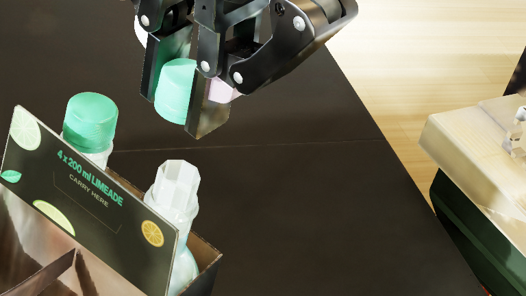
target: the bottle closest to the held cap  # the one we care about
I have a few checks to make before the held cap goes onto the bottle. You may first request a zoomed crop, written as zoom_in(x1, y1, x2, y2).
zoom_in(60, 40, 260, 240)
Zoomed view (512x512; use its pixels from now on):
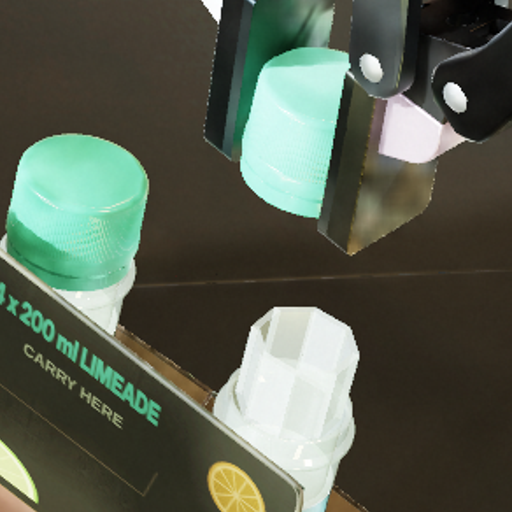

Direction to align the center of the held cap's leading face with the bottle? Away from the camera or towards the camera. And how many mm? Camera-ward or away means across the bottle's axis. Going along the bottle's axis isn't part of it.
Towards, 4.9 mm

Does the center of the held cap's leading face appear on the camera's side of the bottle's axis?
No

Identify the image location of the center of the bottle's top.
x=305, y=340

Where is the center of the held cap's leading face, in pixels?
x=308, y=175

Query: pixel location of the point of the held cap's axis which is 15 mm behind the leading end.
x=324, y=107

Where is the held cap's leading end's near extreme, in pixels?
x=297, y=215

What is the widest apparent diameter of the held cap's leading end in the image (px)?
138 px

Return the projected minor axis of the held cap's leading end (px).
80 px

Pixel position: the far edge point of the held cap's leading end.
x=318, y=137

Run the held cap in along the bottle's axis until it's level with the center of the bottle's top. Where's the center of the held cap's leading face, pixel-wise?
x=272, y=314

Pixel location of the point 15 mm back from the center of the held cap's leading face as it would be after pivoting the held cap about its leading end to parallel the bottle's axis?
x=325, y=108
